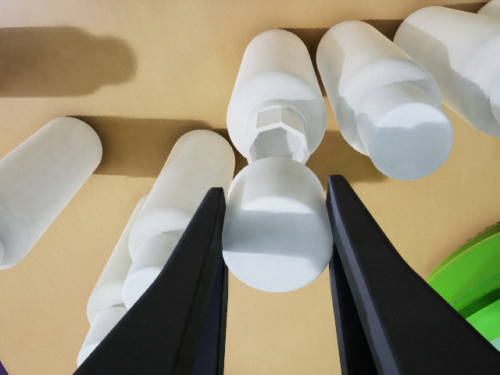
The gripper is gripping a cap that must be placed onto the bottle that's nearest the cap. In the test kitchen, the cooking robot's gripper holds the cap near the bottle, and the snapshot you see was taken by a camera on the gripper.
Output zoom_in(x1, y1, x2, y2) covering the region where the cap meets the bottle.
zoom_in(170, 70, 370, 270)
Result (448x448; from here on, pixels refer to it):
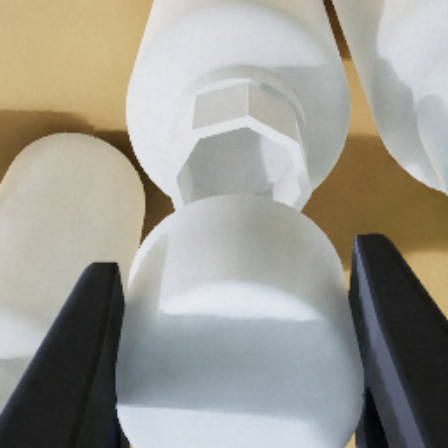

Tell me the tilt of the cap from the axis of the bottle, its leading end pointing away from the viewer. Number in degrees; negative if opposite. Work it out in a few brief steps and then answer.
Leading end at [236, 293]
20 mm back along its center line: [238, 384]
If it were straight, that would be at [236, 388]
The difference has a component of 3.5 px toward the viewer
At about 8.48 px/mm, that's 3.5 / 8.48 = 0.4 mm
Its tail end leans asin(0.4 / 20) = 1° that way, so its leading end points away from the viewer
Final answer: 1

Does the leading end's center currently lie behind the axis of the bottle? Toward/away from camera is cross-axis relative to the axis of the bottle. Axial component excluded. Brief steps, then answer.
Leading end at [236, 293], bottle at [238, 185]
Gap along the axis ≈ 25.5 mm
Pushed straight on, it lands at [236, 205]
Its miss has a component of 19.9 px away from the viewer
Scale that way ≈ 6.74 px/mm
Offset = 19.9 / 6.74 = 3.0 mm
Final answer: Yes

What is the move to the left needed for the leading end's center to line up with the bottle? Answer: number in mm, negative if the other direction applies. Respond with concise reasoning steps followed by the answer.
Leading end at [236, 293], bottle at [238, 185]
Gap along the axis ≈ 25.5 mm
Pushed straight on, it lands at [236, 205]
Its miss has a component of 2.3 px to the left
Scale that way ≈ 7.31 px/mm
Offset = 2.3 / 7.31 = 0.3 mm
Final answer: -0.3

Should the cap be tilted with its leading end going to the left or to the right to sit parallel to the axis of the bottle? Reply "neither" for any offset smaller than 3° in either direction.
neither
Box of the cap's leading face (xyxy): [128, 192, 345, 385]
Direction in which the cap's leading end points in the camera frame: [0.04, -0.43, 0.90]
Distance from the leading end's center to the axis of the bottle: 3.0 mm
